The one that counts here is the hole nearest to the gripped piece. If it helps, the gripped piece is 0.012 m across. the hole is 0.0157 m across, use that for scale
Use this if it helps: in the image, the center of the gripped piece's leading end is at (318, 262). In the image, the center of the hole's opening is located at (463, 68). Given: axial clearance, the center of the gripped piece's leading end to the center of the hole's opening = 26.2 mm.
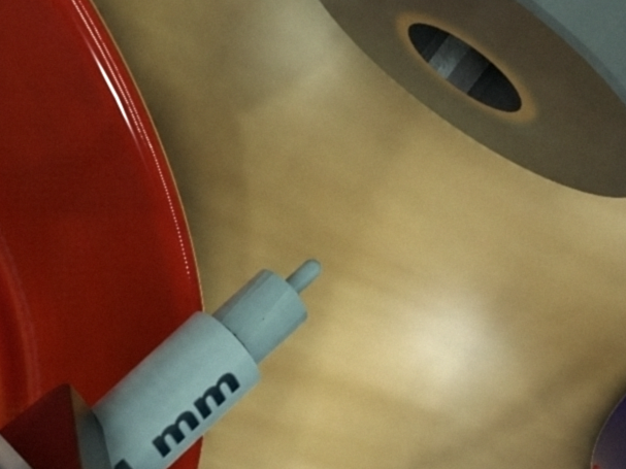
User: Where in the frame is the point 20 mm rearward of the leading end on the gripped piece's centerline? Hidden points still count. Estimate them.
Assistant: (207, 365)

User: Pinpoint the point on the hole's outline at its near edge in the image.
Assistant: (477, 50)

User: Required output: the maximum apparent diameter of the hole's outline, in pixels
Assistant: 138 px

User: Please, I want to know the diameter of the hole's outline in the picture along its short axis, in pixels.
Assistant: 42 px

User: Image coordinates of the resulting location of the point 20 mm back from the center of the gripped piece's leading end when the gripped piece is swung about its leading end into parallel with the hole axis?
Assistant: (225, 385)

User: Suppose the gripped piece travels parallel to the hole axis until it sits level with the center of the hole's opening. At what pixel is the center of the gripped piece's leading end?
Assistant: (456, 81)

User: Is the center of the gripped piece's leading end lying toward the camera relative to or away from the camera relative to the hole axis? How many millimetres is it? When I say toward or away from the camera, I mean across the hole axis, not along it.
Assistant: away, 6 mm

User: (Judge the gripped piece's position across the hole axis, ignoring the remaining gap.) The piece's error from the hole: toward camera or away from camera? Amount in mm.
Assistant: Away from camera, 6 mm.

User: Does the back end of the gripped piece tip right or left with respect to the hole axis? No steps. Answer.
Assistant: left

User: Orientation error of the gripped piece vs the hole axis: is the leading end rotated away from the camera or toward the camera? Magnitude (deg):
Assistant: away, 23°

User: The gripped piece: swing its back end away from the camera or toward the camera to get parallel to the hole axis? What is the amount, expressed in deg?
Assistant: away, 23°
